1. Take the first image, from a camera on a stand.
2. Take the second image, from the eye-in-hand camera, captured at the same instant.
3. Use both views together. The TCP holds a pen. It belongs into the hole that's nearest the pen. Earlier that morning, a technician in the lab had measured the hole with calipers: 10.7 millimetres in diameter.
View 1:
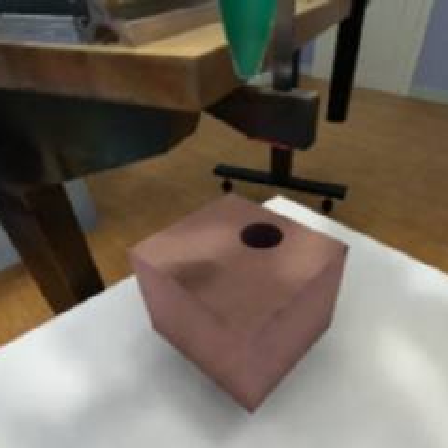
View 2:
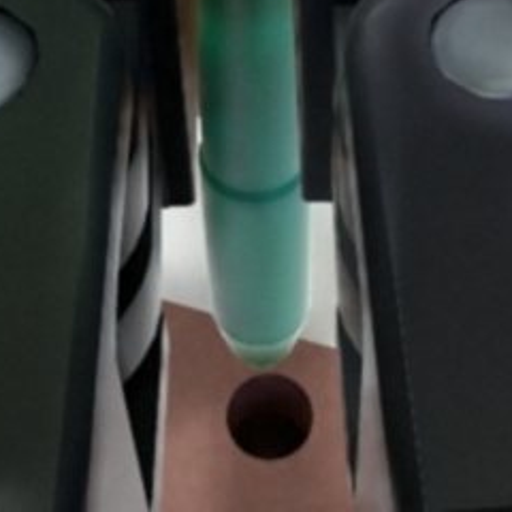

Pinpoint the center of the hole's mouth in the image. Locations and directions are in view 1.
[261, 235]
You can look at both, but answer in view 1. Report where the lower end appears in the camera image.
[247, 78]
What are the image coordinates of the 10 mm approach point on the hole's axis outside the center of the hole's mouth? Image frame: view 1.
[262, 199]
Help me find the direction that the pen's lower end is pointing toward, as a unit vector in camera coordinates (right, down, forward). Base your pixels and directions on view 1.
[0.00, 0.81, 0.58]
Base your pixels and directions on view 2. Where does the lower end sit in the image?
[262, 357]
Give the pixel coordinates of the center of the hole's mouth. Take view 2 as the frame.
[269, 416]
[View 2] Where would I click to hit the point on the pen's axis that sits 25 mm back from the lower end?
[258, 245]
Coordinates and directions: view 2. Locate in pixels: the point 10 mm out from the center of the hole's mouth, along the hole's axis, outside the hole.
[271, 391]
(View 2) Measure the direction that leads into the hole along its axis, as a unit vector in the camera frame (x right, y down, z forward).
[-0.05, 0.53, 0.85]
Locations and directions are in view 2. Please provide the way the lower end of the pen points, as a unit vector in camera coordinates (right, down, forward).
[-0.02, 0.62, 0.78]
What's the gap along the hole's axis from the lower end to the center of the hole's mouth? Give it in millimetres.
35 mm
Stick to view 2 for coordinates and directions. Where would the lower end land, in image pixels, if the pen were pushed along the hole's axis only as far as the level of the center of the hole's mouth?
[258, 447]
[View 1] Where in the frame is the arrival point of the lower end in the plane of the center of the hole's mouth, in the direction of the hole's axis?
[249, 242]
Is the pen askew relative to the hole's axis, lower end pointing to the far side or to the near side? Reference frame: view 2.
Near side
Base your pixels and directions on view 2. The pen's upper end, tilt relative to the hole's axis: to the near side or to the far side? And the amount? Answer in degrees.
6° to the far side
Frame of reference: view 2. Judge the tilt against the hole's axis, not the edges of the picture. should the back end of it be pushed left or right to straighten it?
right
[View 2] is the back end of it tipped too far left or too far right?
left
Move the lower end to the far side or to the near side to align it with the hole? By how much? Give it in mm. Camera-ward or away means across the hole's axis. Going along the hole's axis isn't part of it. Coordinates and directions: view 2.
4 mm to the far side
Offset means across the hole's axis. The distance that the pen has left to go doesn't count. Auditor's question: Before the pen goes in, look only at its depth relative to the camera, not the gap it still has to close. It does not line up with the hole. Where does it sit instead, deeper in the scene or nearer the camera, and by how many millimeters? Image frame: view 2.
Nearer the camera, 4 mm
